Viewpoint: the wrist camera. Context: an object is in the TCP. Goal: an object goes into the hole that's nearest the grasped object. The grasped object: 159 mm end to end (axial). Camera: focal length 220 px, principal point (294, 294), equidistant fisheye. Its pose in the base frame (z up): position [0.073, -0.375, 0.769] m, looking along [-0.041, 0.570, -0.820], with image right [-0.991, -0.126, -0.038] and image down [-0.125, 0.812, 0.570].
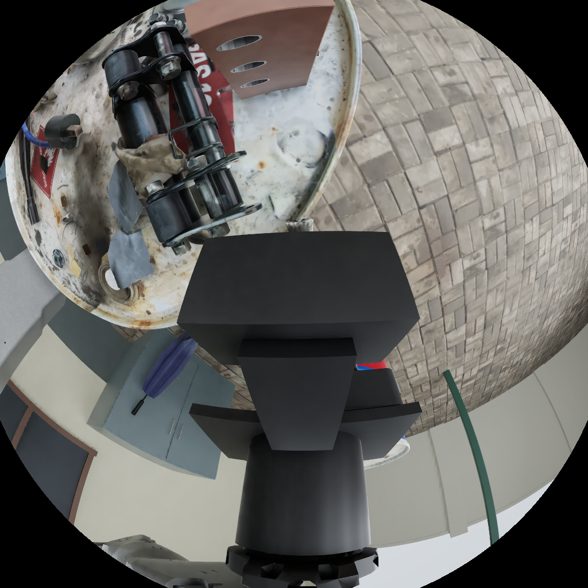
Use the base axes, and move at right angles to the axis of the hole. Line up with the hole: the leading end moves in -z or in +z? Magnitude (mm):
-z, 7 mm
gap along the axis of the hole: 102 mm
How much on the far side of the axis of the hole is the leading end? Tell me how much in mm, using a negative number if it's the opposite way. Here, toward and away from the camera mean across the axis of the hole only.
-7
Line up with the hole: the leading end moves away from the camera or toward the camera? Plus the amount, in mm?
away, 7 mm
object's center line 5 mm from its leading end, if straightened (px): (301, 227)
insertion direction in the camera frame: [-0.22, -0.80, -0.55]
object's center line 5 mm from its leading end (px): (300, 227)
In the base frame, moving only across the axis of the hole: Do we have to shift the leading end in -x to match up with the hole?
no
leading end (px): (299, 219)
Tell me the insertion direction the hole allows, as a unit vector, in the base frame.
[0.35, -0.94, 0.00]
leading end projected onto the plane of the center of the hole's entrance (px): (257, 59)
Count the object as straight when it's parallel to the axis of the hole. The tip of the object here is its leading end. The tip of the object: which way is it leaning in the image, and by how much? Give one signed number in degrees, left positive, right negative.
-9°
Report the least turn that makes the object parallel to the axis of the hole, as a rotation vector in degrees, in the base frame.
[2, 1, 10]
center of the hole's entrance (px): (248, 66)
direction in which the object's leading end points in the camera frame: [-0.06, -0.80, -0.60]
